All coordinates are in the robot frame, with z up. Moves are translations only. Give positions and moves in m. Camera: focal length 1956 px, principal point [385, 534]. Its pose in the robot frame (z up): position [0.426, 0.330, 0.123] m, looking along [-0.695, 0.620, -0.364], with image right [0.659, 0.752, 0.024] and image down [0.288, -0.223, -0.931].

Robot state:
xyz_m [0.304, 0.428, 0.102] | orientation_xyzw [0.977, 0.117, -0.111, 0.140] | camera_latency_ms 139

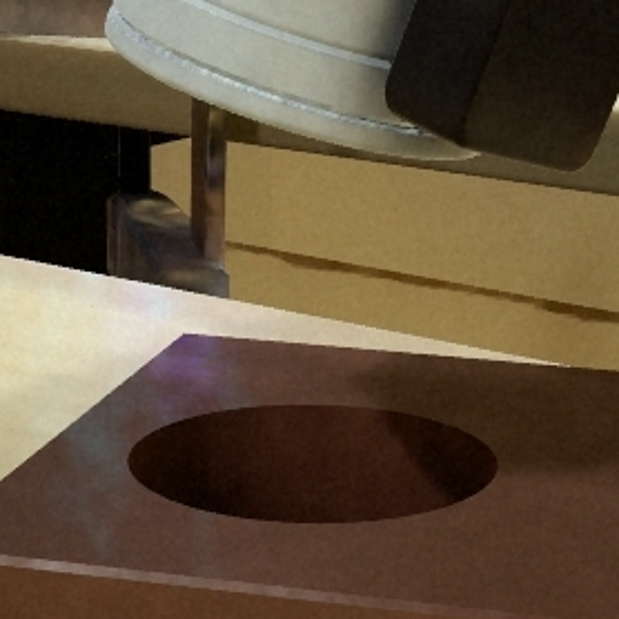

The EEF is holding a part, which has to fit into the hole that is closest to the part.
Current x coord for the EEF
0.304 m
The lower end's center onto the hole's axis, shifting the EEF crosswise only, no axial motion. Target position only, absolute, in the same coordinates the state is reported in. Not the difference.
[0.301, 0.433, 0.102]
